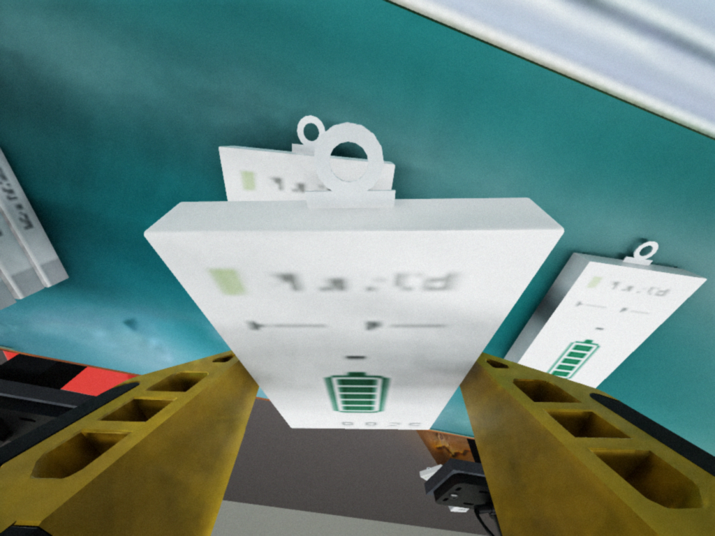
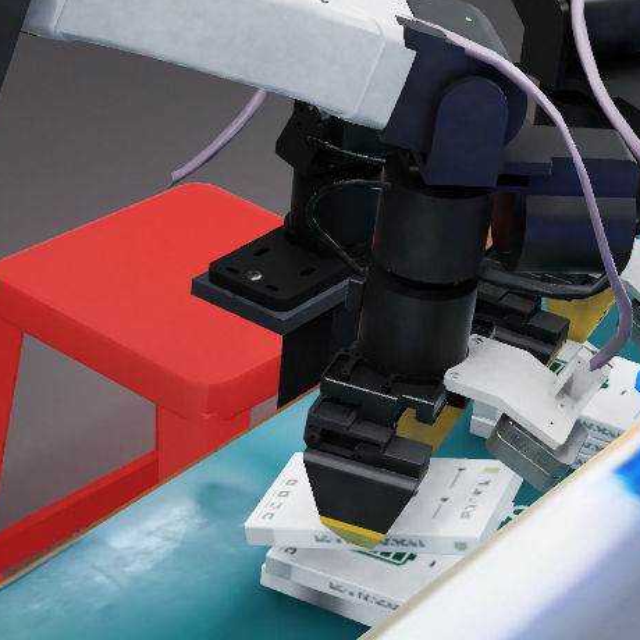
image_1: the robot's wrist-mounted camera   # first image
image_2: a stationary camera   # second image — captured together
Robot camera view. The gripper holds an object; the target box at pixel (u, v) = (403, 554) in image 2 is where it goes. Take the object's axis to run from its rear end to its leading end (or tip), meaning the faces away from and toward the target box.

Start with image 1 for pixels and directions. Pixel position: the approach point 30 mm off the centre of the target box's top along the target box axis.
(295, 316)
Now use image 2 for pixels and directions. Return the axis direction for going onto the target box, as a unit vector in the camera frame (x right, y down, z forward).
[-0.12, 0.87, 0.48]
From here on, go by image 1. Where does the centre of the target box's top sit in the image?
(308, 282)
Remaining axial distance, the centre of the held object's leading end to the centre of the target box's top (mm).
45 mm
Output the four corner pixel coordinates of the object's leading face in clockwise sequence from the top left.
(179, 200), (530, 196), (424, 404), (295, 402)
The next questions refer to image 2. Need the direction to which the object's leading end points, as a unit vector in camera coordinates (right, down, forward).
[0.11, 0.90, 0.43]
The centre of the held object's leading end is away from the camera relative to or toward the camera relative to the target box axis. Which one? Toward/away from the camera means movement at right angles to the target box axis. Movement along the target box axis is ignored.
toward
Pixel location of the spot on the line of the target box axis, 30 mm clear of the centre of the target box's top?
(408, 509)
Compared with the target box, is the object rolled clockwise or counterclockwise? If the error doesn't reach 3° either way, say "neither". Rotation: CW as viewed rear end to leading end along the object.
counterclockwise
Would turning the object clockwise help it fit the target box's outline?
Yes.
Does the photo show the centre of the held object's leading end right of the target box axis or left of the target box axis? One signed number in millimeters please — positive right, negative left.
-11
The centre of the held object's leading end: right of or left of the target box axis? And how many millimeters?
left, 11 mm
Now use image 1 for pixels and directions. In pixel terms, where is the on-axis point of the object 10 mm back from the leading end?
(357, 372)
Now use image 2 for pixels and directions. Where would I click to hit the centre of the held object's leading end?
(387, 512)
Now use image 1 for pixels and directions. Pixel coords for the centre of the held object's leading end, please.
(357, 348)
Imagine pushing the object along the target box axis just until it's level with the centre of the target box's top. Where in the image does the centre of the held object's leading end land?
(358, 287)
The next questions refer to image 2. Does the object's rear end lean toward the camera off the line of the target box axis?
no
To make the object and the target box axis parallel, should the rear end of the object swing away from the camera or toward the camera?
toward
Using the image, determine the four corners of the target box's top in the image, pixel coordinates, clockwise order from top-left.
(327, 485), (538, 554), (485, 628), (264, 553)
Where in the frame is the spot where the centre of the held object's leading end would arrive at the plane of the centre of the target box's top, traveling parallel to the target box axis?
(379, 580)
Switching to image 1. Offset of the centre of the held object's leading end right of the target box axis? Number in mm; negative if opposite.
+29
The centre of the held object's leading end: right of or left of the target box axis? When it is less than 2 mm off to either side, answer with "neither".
right
